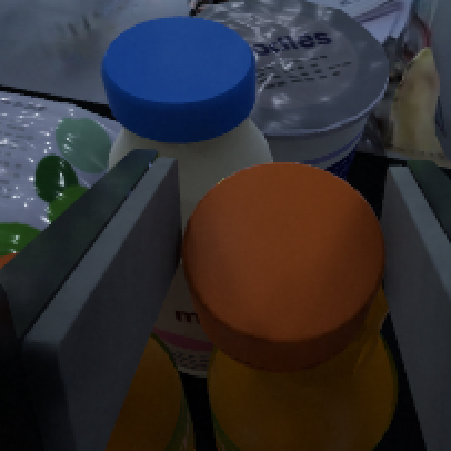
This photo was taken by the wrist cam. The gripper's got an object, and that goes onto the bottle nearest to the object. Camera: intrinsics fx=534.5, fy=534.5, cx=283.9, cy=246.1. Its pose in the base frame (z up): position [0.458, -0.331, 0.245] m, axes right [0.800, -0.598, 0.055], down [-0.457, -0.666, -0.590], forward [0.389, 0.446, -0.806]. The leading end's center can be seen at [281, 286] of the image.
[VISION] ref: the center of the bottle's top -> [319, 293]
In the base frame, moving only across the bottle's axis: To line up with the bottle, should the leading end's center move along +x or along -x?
+x
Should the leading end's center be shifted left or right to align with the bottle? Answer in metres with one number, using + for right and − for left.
0.0074
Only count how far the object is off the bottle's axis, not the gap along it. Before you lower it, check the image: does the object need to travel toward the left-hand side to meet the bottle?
No
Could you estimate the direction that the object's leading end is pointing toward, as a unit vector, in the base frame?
[0.12, 0.12, -0.99]
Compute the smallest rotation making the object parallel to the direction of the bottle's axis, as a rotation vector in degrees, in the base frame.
[-7, 7, 0]
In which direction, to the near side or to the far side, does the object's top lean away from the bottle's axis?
Near side
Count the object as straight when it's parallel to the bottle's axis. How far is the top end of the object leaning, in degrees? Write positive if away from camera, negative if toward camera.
-10°
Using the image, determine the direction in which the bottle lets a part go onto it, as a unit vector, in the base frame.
[0.00, 0.00, -1.00]
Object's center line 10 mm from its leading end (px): [283, 263]
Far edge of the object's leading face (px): [294, 211]
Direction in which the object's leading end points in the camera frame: [-0.03, 0.44, 0.90]
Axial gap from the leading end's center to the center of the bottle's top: 0.0051 m
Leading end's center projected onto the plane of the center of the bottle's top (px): [280, 300]
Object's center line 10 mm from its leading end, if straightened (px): [284, 254]
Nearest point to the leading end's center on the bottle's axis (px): [322, 279]
